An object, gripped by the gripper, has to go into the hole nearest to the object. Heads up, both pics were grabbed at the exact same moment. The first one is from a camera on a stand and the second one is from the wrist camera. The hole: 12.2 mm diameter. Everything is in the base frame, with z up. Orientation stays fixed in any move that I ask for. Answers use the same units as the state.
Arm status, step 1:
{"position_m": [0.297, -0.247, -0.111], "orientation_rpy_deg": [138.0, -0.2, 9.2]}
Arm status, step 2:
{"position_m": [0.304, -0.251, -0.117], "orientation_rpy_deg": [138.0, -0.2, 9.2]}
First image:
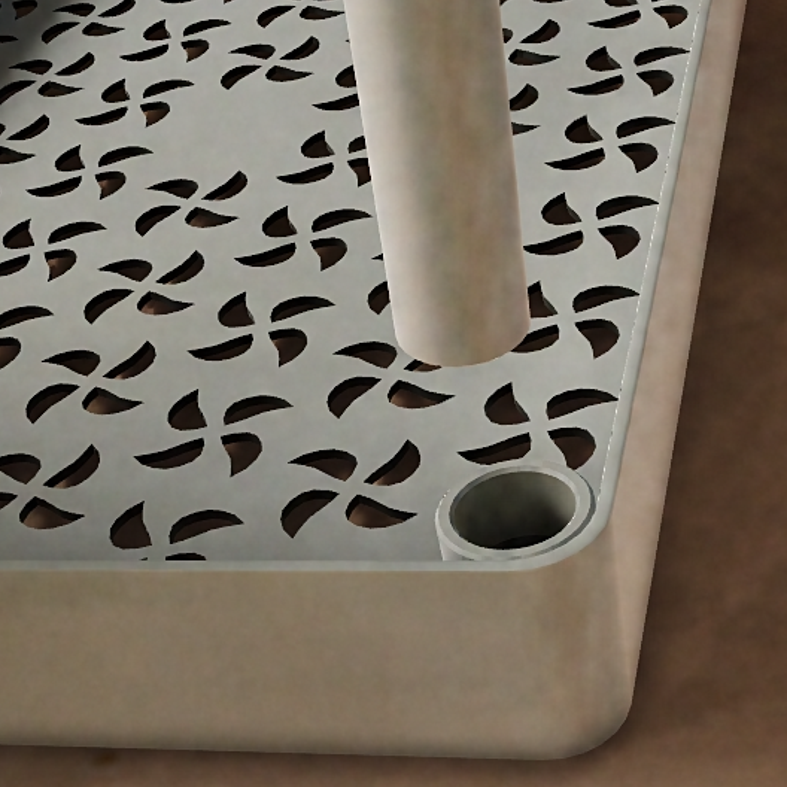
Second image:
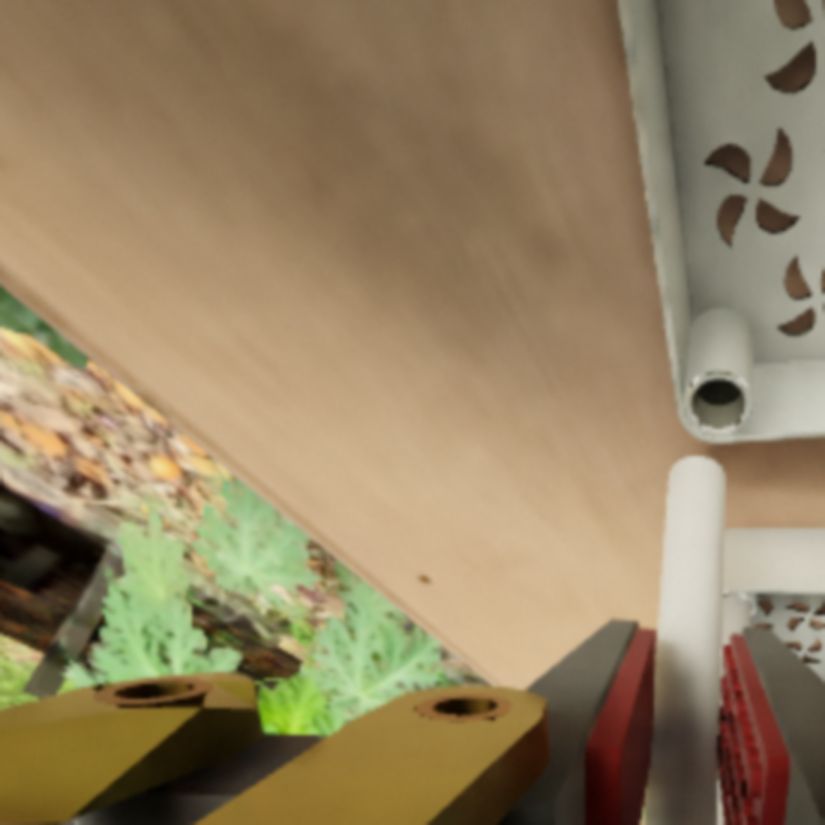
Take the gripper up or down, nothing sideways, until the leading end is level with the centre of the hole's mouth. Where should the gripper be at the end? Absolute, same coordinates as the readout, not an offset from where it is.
[0.304, -0.251, -0.141]
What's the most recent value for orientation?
[138.0, -0.2, 9.2]
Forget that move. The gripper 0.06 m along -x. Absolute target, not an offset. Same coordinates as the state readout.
[0.244, -0.251, -0.117]
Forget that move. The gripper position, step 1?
[0.297, -0.247, -0.111]
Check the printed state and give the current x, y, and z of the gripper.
[0.304, -0.251, -0.117]
